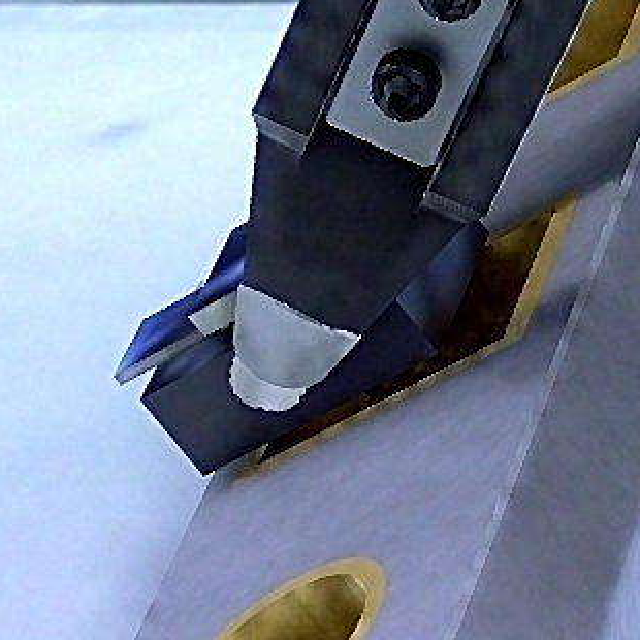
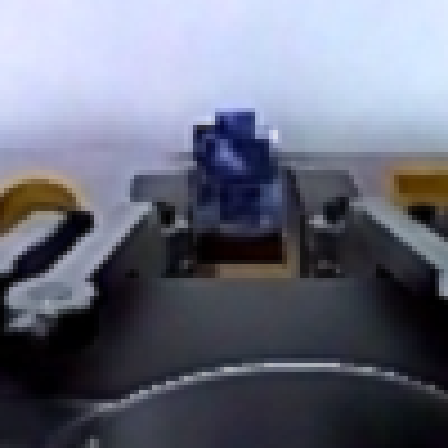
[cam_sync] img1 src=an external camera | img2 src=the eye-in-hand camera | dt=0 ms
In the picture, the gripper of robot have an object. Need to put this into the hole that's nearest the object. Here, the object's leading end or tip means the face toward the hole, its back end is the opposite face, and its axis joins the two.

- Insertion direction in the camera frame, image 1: [0.61, 0.75, 0.27]

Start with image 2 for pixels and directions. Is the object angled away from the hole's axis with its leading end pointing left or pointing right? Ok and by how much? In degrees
0 deg
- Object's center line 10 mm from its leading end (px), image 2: (237, 165)
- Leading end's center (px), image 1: (347, 354)
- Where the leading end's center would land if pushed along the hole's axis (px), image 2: (235, 200)
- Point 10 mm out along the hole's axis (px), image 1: (336, 250)

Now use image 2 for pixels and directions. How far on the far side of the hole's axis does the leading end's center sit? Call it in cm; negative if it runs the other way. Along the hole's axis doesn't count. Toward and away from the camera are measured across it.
0.5

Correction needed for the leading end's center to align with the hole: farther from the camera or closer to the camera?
Closer

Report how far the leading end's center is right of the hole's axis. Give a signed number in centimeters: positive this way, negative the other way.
-0.2

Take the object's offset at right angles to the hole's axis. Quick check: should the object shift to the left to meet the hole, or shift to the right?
It should shift to the right.
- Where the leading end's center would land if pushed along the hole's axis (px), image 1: (358, 368)
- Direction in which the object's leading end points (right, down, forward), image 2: [-0.03, 0.75, 0.66]
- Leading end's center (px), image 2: (235, 195)
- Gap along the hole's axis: 0.2 cm
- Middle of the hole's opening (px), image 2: (241, 217)
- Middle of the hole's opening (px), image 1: (407, 336)
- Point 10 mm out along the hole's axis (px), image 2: (243, 187)
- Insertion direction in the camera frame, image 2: [-0.03, 0.75, 0.66]
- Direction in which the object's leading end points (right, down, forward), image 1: [0.60, 0.75, 0.26]
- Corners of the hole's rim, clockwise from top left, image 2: (197, 171), (283, 172), (289, 266), (196, 265)

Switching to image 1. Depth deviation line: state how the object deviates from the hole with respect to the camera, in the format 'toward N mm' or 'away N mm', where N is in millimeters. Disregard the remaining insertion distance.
away 2 mm

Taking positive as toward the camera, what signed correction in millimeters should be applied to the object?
+2 mm
